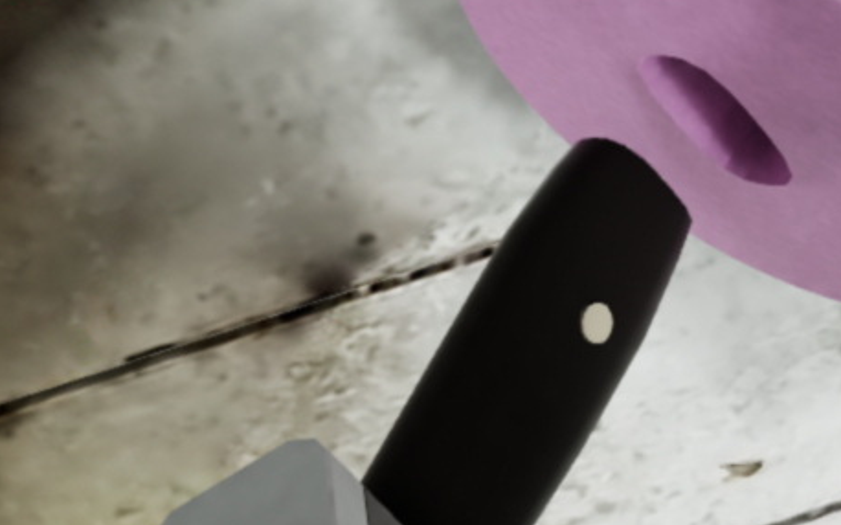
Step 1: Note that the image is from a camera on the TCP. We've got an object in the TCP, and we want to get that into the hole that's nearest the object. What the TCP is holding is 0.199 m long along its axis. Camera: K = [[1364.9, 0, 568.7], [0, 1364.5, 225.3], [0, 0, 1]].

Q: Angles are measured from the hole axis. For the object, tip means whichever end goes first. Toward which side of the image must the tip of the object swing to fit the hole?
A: Right
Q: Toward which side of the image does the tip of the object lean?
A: Left
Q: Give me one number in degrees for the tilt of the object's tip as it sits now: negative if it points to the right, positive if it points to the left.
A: +2.1°
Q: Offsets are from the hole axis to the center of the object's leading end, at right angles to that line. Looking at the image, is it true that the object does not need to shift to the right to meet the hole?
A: No
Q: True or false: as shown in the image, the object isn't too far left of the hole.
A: False
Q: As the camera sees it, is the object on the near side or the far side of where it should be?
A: the far side
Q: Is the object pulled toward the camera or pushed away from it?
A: pushed
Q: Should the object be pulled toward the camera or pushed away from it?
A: pulled
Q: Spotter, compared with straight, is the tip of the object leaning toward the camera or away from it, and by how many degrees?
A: Away from the camera, 10.4°
